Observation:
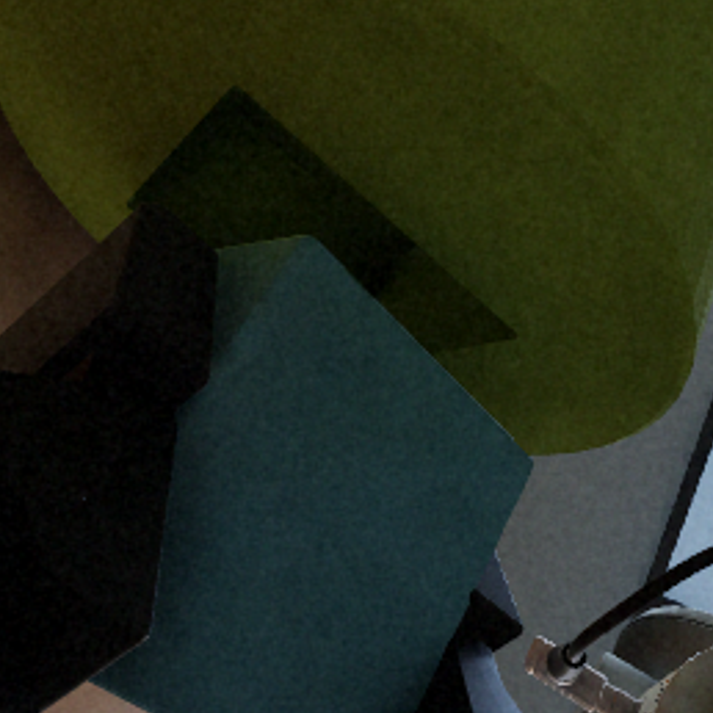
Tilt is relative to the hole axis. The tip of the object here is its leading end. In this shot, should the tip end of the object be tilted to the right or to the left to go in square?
It should be tilted to the left.

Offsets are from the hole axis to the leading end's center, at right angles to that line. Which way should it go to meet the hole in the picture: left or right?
Left

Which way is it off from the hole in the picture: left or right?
Right

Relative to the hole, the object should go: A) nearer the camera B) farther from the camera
A

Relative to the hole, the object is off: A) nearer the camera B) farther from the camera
B

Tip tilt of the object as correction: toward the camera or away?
As correction, the tip should be tilted 4° away from the camera.

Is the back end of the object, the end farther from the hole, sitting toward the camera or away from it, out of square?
Away from it

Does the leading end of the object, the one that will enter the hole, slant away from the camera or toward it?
toward
